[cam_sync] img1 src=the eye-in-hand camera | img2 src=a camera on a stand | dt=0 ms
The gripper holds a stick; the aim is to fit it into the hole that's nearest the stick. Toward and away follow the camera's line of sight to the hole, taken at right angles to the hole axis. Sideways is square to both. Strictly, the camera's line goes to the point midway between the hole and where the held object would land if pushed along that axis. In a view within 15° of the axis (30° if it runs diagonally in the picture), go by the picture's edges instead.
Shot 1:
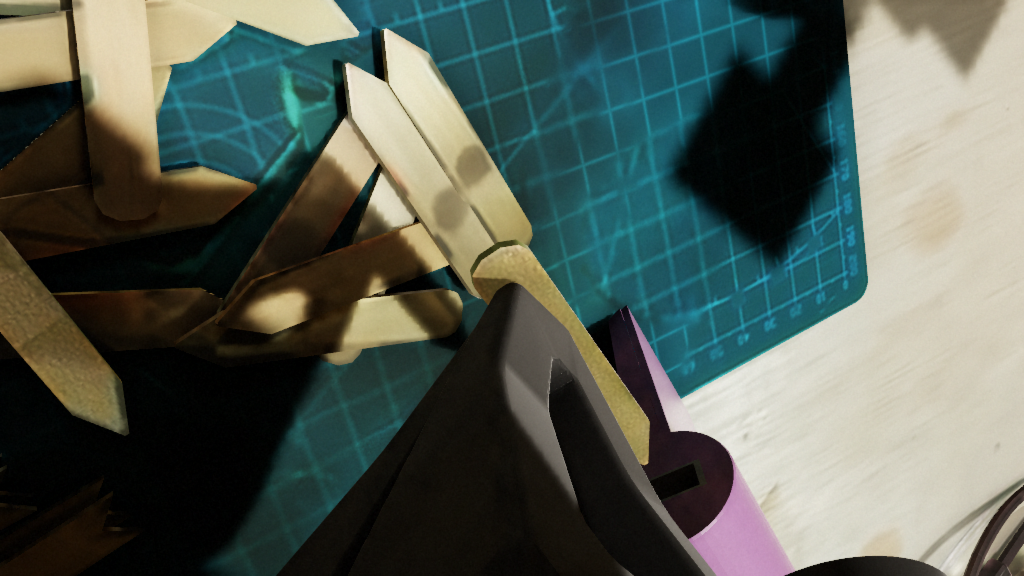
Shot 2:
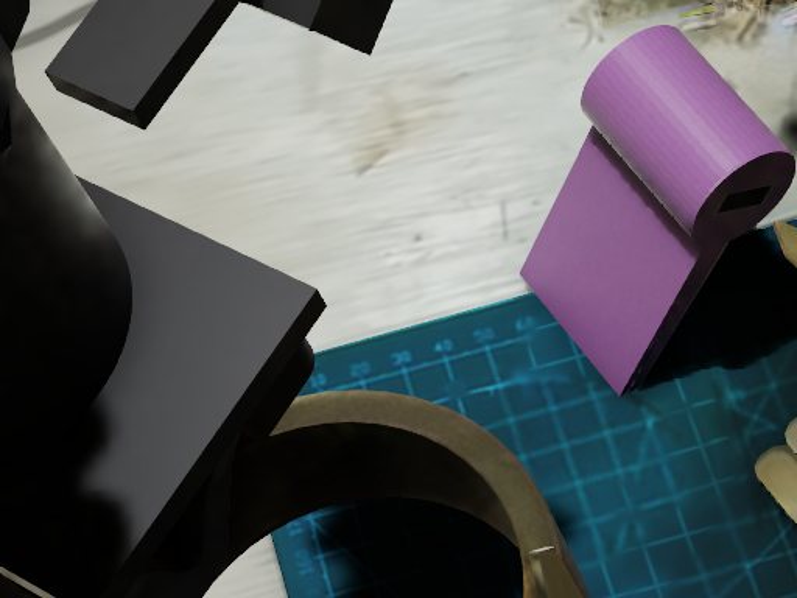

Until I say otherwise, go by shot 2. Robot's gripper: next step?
Swing the stick's back end 6° left and 3° away from the camera, pivoting on its leading end. Twist it 11° clockwise, as seen from its back end. Move the stick 1.5 mm left and 1.5 mm away from the camera. Then push it straight in.

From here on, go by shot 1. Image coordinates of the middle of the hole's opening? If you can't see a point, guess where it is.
(662, 487)

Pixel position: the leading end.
(644, 461)

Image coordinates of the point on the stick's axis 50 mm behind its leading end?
(512, 282)

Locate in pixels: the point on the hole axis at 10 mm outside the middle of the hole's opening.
(641, 453)

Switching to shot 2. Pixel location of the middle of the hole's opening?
(744, 199)

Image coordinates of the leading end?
(775, 223)

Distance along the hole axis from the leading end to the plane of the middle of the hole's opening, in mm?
10.0 mm

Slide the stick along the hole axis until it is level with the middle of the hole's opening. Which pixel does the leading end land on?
(747, 192)

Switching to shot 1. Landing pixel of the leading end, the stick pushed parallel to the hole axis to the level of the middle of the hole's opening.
(666, 494)
